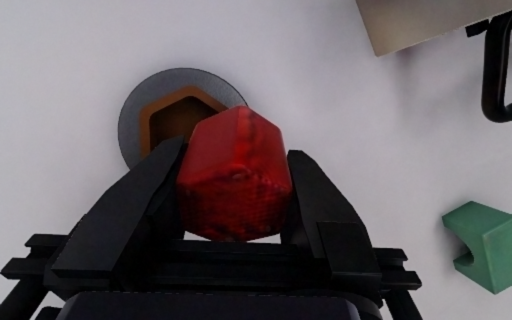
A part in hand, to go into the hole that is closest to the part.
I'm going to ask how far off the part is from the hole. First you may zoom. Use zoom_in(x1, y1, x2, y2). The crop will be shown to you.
zoom_in(50, 20, 340, 310)
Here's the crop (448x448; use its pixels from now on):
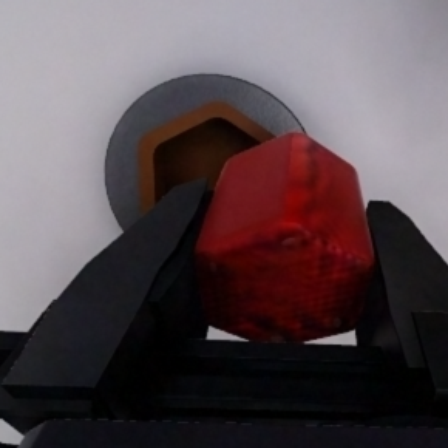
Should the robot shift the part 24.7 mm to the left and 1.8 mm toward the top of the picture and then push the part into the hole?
Not yet. Tilt the part's rear end 7 deg to the right and 26 deg toward the top of the picture, pivoting on its leading end. Then make that move, and slide it straight in.
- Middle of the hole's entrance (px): [216, 183]
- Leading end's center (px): [291, 194]
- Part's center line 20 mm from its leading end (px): [287, 235]
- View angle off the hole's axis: 10 deg
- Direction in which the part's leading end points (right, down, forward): [-0.01, -0.62, 0.79]
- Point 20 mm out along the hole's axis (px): [207, 192]
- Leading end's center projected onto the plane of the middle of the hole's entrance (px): [287, 187]
